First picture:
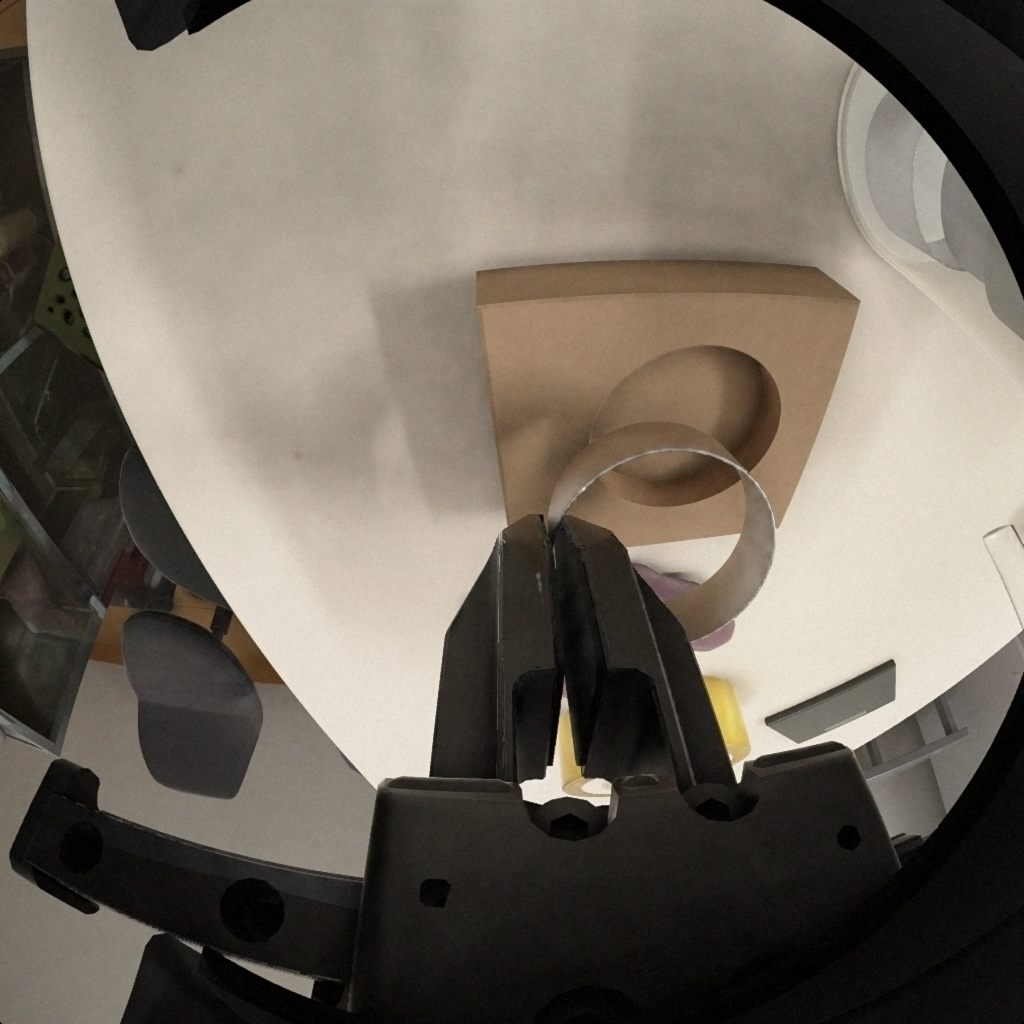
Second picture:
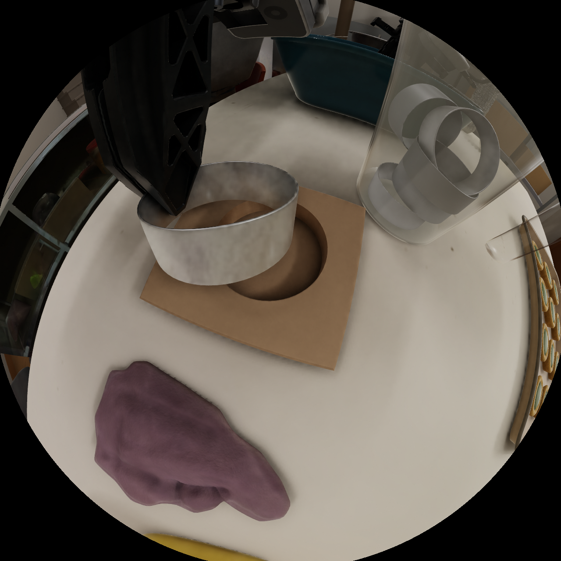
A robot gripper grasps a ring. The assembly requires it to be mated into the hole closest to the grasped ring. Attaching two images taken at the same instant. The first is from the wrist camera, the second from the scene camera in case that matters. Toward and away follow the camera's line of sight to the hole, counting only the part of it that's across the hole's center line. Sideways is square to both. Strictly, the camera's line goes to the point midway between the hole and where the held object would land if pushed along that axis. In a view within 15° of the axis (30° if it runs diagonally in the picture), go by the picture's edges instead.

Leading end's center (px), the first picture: (651, 521)
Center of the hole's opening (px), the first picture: (689, 435)
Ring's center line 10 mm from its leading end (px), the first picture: (659, 543)
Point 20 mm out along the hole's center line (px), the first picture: (717, 494)
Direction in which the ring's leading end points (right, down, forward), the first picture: [0.06, -0.44, 0.89]
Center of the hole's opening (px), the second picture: (268, 241)
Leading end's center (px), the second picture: (221, 230)
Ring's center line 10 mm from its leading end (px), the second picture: (218, 204)
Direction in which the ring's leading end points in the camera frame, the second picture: [-0.07, 0.64, 0.76]
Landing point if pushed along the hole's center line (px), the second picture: (230, 253)
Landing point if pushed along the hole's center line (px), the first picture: (634, 470)

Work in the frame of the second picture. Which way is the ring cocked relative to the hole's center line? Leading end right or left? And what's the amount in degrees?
6.7° left

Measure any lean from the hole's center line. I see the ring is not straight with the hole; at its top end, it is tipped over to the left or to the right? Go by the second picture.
It is tipped to the right.

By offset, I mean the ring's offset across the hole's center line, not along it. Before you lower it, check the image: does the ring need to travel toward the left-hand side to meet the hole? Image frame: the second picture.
No

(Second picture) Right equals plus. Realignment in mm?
16.4 mm

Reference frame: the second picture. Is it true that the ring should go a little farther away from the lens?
Yes

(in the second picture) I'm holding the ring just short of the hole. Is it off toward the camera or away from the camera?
It's off toward the camera.

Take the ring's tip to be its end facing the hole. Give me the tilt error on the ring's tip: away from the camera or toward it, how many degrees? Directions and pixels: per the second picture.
Toward the camera, 21.2°

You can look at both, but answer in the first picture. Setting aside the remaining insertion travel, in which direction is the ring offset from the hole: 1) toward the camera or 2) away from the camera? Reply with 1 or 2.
2

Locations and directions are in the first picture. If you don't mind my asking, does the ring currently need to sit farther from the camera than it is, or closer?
closer
